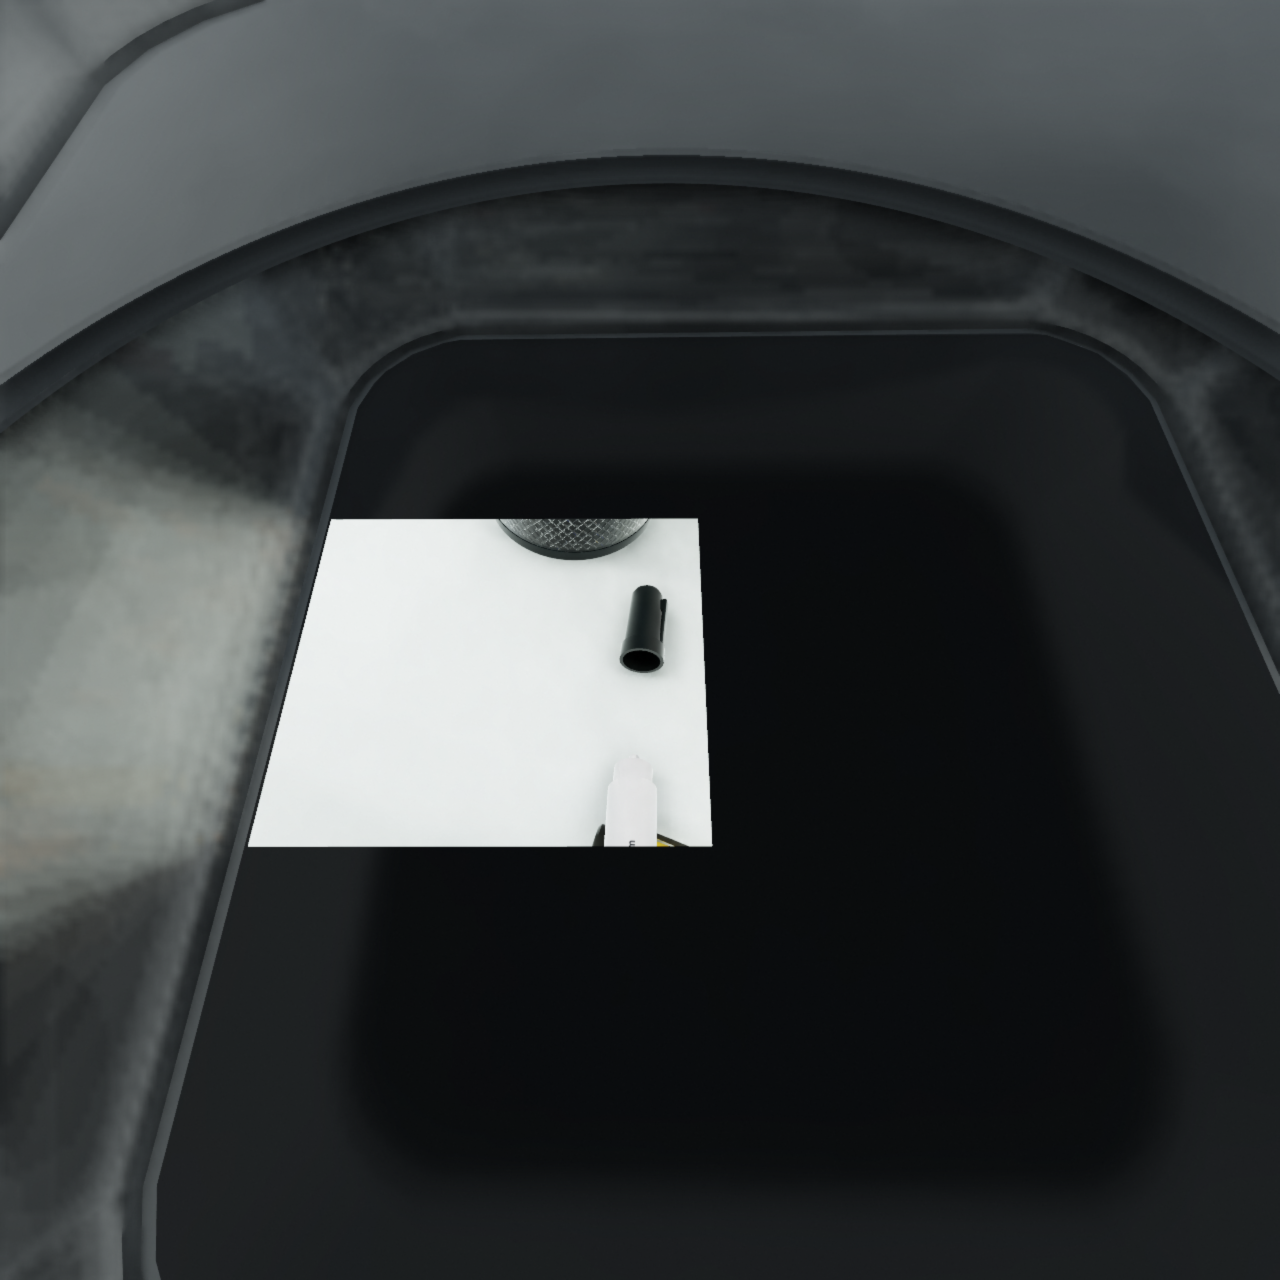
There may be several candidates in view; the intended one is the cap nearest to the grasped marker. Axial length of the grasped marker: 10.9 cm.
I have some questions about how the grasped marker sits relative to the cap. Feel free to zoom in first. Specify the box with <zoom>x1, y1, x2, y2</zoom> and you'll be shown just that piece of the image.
<zoom>480, 580, 810, 910</zoom>
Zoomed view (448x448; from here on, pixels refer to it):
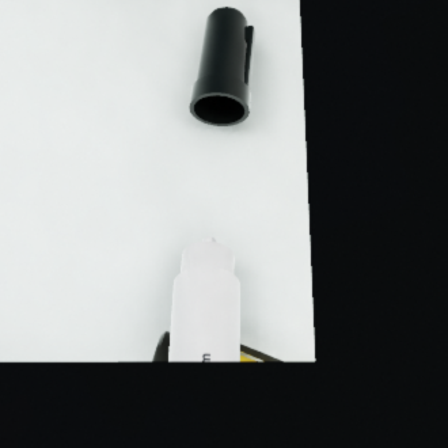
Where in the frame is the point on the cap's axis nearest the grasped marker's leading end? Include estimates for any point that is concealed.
(209, 228)
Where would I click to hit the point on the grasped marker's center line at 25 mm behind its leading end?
(206, 332)
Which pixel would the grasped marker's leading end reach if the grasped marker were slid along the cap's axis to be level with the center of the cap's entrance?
(219, 120)
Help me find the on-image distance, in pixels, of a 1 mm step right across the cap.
3.7
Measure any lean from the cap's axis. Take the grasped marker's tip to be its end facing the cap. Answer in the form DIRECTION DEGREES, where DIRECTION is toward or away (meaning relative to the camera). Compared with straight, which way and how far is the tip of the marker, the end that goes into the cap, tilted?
away 11.1
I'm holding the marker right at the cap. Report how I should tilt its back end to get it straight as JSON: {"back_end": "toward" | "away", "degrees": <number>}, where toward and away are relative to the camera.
{"back_end": "away", "degrees": 11.1}
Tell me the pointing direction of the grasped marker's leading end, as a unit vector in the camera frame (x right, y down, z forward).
[0.02, -0.68, 0.73]
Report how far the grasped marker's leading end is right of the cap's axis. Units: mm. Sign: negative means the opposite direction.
0.3
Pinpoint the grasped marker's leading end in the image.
(209, 237)
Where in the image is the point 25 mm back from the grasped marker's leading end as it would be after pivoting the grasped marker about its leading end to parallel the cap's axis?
(200, 340)
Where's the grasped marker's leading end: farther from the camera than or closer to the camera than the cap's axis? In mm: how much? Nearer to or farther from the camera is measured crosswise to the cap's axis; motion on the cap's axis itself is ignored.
Farther, 5.1 mm
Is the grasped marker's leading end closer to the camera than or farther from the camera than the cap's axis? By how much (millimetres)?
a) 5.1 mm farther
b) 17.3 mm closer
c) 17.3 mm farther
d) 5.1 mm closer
a
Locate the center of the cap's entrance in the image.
(219, 110)
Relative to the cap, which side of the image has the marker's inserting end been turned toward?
Left
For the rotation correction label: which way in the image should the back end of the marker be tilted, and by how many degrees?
Left, 2.7°
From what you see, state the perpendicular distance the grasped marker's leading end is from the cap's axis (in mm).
5.1 mm
